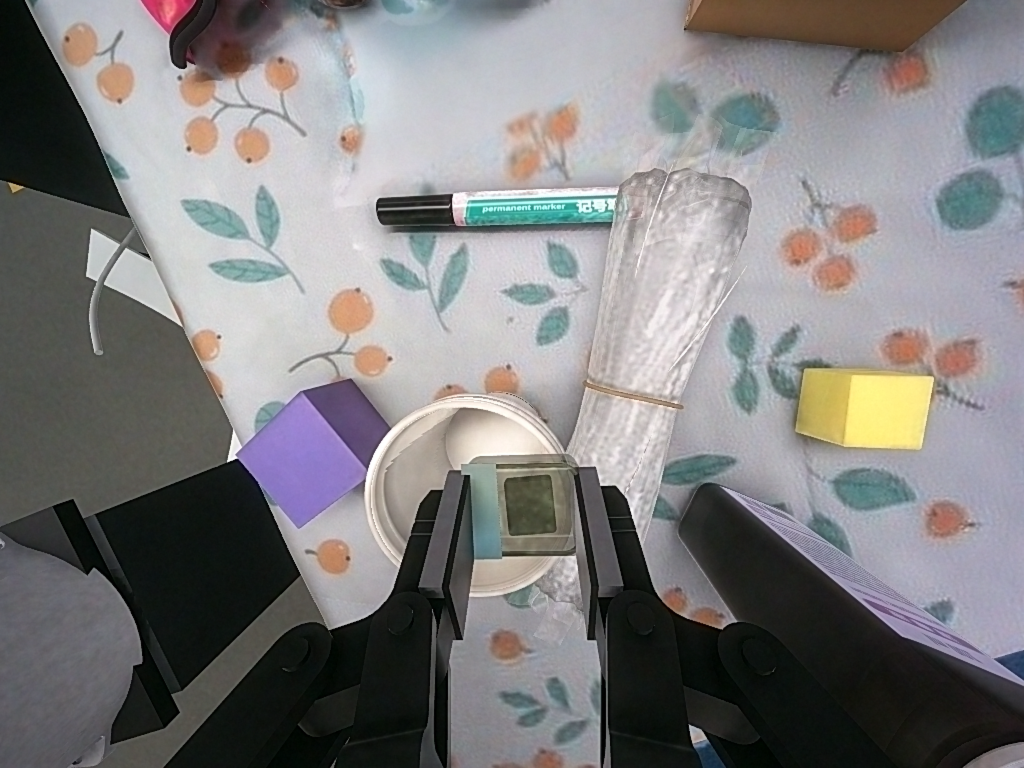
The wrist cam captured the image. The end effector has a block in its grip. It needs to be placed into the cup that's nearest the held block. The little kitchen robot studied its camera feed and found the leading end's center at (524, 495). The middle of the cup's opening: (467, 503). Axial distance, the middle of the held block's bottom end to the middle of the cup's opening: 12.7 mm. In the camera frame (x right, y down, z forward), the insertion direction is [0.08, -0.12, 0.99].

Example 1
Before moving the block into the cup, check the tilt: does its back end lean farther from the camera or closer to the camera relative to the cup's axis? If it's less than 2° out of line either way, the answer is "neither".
Closer
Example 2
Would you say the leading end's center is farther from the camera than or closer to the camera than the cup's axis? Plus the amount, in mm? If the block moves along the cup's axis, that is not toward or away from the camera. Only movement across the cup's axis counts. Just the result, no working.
Closer, 14.7 mm
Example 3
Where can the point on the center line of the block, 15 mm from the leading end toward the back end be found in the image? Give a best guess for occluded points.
(522, 512)
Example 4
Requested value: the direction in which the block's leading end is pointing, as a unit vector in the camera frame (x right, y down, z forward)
[0.07, -0.03, 1.00]
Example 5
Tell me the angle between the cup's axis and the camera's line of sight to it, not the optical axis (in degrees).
26°
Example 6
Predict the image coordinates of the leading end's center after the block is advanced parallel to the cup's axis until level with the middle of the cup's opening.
(526, 480)
